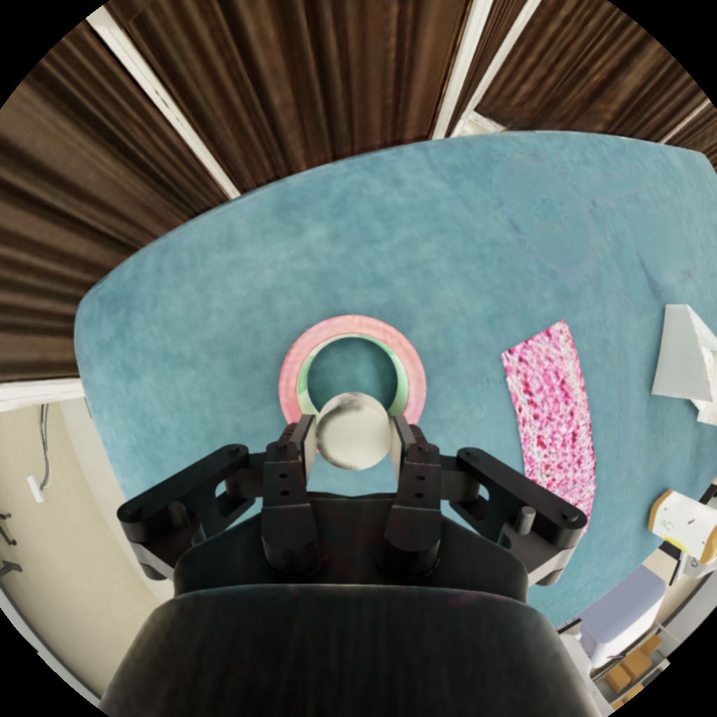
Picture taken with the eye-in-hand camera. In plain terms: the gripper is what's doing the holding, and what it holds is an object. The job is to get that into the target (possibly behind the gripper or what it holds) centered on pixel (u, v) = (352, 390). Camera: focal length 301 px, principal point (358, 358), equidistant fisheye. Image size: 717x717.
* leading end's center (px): (353, 424)
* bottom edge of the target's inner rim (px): (352, 445)
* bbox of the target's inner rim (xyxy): [296, 333, 408, 444]
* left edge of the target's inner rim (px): (295, 390)
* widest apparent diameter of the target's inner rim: 114 px
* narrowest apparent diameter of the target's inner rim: 111 px
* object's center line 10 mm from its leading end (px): (353, 432)
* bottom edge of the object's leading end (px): (353, 453)
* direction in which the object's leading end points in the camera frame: [-0.01, -0.25, 0.97]
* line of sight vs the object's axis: 27 deg
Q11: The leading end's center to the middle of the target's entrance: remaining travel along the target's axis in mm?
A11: Can't tell exactly when looking along the axis: about 13 to 34 mm. A side view would settle it.
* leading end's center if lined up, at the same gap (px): (352, 397)
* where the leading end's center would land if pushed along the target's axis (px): (353, 414)
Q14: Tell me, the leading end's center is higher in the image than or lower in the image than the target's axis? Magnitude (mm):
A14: 16.1 mm lower
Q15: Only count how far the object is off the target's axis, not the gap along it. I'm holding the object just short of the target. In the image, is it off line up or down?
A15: down
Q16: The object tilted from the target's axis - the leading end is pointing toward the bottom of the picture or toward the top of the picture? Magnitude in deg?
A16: 13 deg up
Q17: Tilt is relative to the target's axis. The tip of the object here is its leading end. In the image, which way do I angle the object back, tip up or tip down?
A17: Tip down
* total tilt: 13 deg
